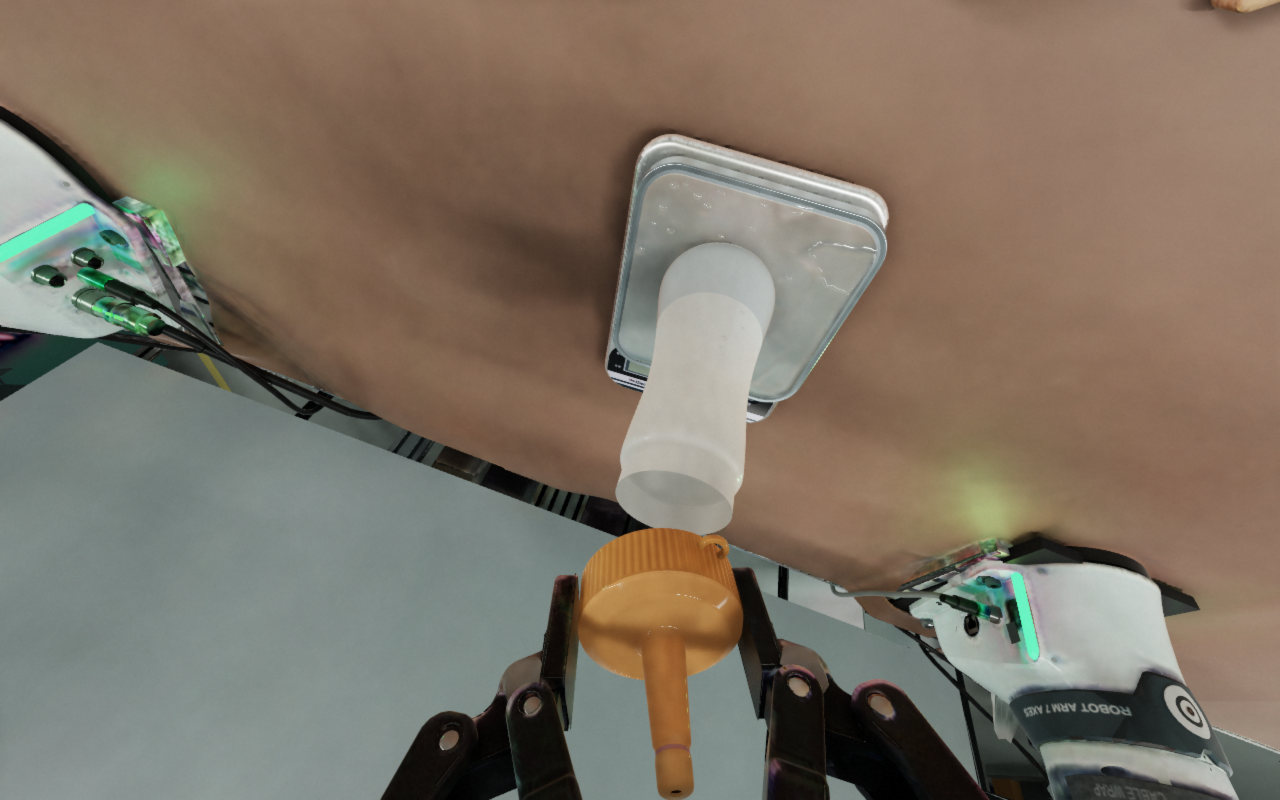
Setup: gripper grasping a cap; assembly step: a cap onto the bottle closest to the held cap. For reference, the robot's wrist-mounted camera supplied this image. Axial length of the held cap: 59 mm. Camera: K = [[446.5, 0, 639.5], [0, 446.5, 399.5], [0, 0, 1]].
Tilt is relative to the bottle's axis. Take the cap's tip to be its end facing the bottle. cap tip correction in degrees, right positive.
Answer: 14

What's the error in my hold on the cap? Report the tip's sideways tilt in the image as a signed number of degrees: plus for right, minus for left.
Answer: -14°

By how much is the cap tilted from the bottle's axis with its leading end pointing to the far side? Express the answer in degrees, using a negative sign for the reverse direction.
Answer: 22

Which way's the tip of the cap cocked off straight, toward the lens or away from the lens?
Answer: Away

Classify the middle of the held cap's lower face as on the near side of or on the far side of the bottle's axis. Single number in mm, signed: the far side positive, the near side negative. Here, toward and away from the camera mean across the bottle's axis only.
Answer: -0.5
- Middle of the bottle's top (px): (677, 477)
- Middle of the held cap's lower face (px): (657, 584)
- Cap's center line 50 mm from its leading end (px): (672, 748)
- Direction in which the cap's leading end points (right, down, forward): [-0.04, -0.46, 0.89]
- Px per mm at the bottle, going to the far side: 1.3
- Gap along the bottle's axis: 45.4 mm
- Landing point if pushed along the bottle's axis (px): (680, 477)
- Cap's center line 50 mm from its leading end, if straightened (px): (619, 762)
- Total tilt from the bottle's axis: 26 deg
